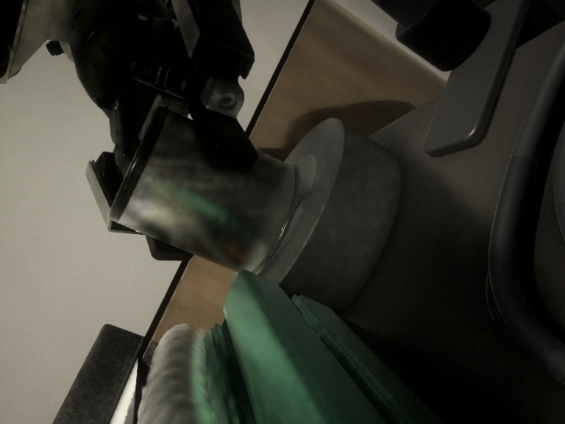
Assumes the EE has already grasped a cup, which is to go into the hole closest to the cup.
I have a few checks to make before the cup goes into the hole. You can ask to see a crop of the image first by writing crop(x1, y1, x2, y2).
crop(100, 90, 400, 390)
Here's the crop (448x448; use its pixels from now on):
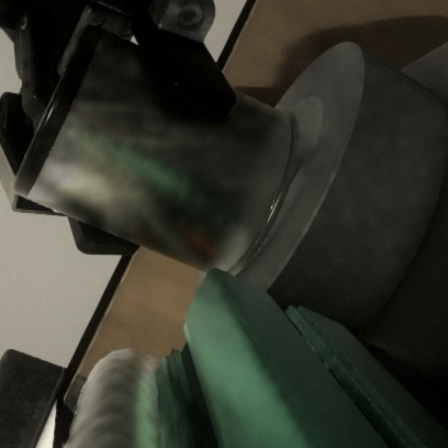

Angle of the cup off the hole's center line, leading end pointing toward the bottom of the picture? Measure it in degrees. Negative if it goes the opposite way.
-3

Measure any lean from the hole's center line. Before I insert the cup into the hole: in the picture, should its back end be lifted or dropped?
Lifted

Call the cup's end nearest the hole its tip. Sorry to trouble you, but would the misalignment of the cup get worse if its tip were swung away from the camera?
Yes

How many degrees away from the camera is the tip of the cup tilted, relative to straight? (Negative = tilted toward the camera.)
5°

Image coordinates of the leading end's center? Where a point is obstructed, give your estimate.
[249, 194]

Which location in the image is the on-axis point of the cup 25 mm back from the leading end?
[184, 165]

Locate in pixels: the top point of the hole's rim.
[312, 95]

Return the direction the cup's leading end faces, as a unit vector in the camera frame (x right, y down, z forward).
[0.85, 0.39, 0.36]

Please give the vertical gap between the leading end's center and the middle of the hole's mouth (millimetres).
3.6

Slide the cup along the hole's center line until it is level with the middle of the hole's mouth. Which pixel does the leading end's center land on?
[258, 198]
